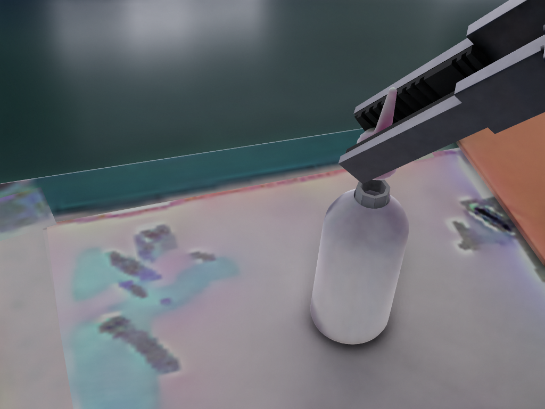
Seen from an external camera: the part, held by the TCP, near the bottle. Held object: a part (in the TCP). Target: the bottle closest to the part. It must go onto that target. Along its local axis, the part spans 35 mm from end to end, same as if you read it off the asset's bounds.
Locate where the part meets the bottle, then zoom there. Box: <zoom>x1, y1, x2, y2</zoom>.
<zoom>270, 70, 460, 260</zoom>
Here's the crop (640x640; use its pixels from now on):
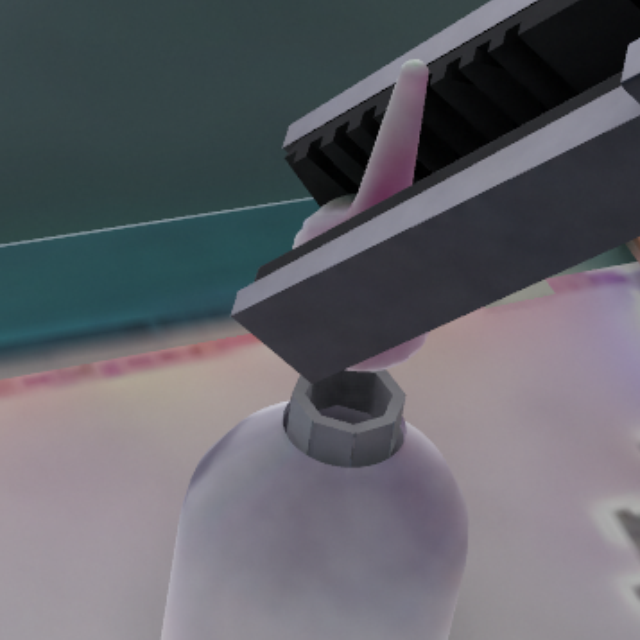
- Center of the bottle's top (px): [348, 394]
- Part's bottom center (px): [353, 321]
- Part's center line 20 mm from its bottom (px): [386, 181]
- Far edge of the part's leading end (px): [361, 271]
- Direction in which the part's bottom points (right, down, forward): [-0.09, 0.70, 0.71]
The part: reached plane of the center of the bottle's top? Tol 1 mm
No
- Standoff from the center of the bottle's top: 10.1 mm
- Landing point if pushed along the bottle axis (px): [342, 388]
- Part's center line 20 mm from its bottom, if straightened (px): [376, 176]
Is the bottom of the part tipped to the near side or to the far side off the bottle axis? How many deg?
Far side, 1 deg
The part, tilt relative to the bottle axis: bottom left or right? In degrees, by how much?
Left, 3 deg
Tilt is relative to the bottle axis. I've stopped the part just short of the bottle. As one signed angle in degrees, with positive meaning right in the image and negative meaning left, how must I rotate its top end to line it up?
-3°
